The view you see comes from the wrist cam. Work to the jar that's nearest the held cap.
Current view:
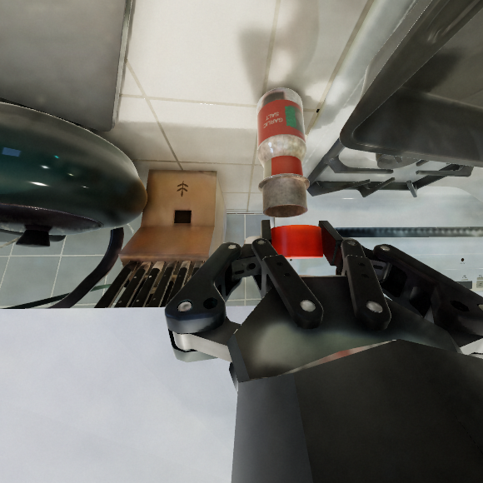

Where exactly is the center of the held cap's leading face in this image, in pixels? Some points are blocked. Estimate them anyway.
(294, 229)

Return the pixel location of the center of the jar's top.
(285, 211)

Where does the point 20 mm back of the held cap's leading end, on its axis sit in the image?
(295, 253)

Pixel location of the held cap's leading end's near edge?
(294, 224)

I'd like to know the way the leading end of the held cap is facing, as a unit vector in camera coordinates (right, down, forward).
[-0.01, -0.97, 0.24]

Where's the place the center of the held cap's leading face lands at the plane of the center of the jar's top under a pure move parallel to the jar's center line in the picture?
(293, 212)

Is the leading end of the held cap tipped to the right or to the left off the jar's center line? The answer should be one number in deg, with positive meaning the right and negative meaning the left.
0.9

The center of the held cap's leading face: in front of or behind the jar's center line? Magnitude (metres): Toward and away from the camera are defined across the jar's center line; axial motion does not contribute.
Can't tell exactly from this view: somewhere between 0.003 m in front and 0.010 m behind. I'd look again from closer, or from another side.

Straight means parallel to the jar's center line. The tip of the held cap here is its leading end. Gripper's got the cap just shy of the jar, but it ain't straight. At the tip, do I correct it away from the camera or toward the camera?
Away

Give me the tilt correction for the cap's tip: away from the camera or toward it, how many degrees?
Away from the camera, 1.9°
